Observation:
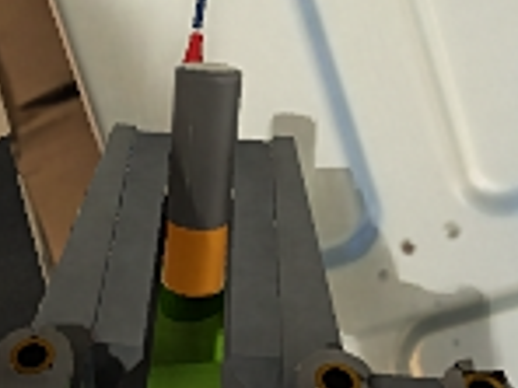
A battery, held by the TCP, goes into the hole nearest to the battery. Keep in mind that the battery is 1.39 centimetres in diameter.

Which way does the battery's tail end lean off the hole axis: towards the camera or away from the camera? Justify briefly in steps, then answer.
If it were straight, the battery would be seen about 49° from end-on
It's seen about 63° from end-on
Its tail end leans 63 - 49 = 14° away from the camera, so its leading end points towards the camera
So: away
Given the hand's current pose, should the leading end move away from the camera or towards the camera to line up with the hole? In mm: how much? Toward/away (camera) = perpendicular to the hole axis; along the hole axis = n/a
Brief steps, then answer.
Leading end at (192, 288), hole at (192, 296)
Gap along the axis ≈ 2.7 mm
Pushed straight in, it lands at (194, 297)
Its miss has a component of 1.2 px towards the camera
Scale that way ≈ 2.93 px/mm
Offset = 1.2 / 2.93 = 0.4 mm
So: 0.4 mm away
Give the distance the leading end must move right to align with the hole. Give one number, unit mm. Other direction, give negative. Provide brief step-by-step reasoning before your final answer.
Leading end at (192, 288), hole at (192, 296)
Gap along the axis ≈ 2.7 mm
Pushed straight in, it lands at (194, 297)
Its miss has a component of 1.3 px right
Scale that way ≈ 4.35 px/mm
Offset = 1.3 / 4.35 = 0.3 mm
So: -0.3
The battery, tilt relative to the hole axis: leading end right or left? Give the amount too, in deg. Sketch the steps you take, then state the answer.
Leading end at (192, 288)
50 mm back along its center line: (209, 68)
If it were straight, that would be at (152, 90)
The difference has a component of 61.8 px right
At about 5.14 px/mm, that's 61.8 / 5.14 = 12.0 mm
Its tail end leans asin(12.0 / 50) = 14° that way, so its leading end points left
So: 14 degrees left
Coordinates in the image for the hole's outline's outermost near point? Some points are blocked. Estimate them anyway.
(197, 321)
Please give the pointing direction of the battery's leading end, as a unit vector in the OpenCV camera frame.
[-0.06, 0.93, 0.36]
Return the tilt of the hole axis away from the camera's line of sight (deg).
48
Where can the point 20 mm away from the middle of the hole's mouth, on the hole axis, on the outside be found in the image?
(179, 227)
